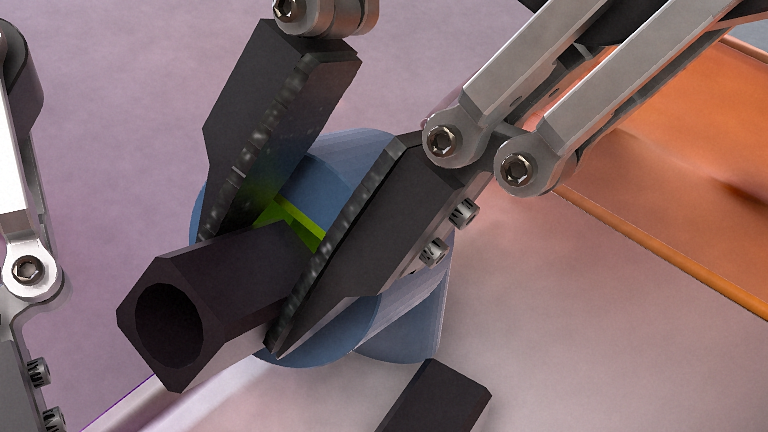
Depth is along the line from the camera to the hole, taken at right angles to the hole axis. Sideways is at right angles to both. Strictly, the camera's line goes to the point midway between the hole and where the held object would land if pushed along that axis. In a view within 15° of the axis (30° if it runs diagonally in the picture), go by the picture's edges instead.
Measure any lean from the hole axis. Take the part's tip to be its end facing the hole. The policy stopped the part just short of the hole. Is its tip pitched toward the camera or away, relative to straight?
Its tip is pitched toward the camera.
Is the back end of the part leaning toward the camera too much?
No
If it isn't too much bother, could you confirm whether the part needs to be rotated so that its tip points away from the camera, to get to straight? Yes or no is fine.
Yes
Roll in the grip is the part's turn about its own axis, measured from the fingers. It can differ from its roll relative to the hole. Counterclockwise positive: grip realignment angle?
+6°
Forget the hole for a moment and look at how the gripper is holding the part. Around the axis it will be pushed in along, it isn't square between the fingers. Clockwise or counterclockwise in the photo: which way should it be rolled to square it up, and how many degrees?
counterclockwise, 6 degrees
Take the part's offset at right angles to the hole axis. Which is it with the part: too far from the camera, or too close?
Too close to the camera, 1.5 mm.
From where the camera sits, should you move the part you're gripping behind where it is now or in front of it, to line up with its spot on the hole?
Behind
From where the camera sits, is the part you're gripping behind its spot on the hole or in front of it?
In front
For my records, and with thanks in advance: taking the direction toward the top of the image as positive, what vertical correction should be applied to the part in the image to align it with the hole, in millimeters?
+3.6 mm
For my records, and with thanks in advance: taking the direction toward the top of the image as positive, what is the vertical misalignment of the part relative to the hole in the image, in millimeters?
-3.6 mm
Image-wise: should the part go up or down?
Up
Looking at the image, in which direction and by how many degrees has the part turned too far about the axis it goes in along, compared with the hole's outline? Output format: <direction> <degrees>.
clockwise 10
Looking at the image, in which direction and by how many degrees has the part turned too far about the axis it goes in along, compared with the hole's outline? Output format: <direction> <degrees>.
clockwise 10
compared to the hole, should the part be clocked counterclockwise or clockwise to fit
counterclockwise
